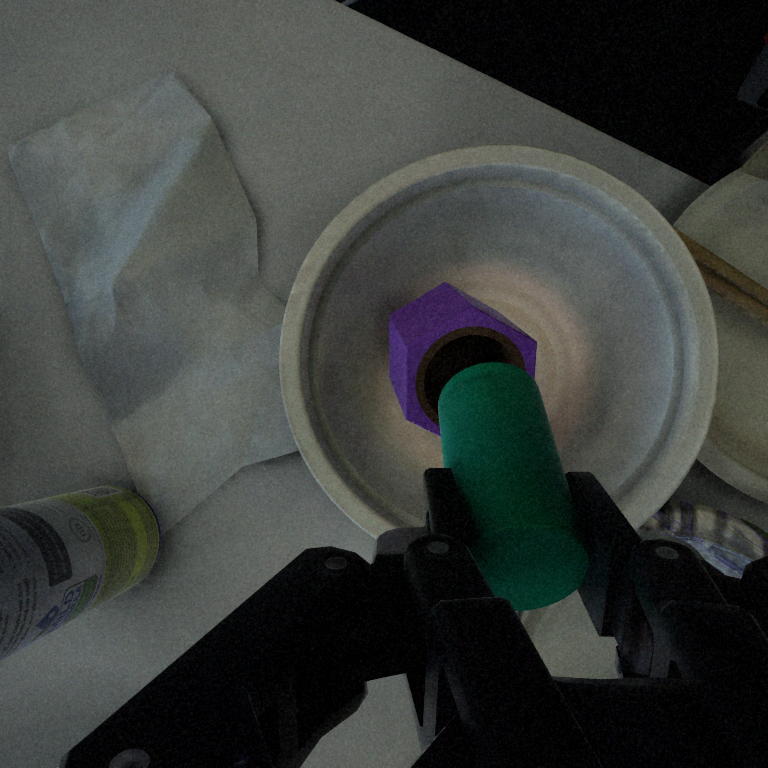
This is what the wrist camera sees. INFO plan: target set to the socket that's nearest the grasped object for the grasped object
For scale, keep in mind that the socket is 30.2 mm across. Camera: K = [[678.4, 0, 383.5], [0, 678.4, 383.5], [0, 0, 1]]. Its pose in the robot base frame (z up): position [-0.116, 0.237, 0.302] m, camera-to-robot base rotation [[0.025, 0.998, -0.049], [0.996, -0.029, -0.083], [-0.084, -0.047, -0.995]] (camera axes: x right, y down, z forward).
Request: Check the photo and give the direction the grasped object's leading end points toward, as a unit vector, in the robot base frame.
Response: [-0.63, -0.05, -0.77]

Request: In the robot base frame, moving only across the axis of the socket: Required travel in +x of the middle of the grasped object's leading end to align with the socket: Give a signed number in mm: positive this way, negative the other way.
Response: 0.0

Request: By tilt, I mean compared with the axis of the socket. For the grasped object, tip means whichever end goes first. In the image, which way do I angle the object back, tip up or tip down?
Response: Tip down

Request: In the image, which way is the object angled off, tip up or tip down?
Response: Tip up

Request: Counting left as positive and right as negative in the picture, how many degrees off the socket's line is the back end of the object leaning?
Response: 6.0°

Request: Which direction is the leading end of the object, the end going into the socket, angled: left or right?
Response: right

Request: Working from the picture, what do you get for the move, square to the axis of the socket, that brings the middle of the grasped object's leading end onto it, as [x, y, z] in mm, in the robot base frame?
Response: [0.0, -0.4, 0.1]
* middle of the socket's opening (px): (471, 381)
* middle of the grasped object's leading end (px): (488, 403)
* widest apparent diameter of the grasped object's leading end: 103 px
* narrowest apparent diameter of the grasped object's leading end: 79 px
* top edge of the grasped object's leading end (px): (493, 361)
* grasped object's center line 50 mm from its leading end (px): (516, 538)
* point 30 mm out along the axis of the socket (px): (496, 415)
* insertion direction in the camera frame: [-0.11, -0.31, 0.94]
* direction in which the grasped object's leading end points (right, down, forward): [0.00, -0.60, 0.80]

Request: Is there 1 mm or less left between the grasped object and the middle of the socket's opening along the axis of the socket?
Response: no
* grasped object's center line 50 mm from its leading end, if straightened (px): (547, 481)
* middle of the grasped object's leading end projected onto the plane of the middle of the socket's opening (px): (472, 381)
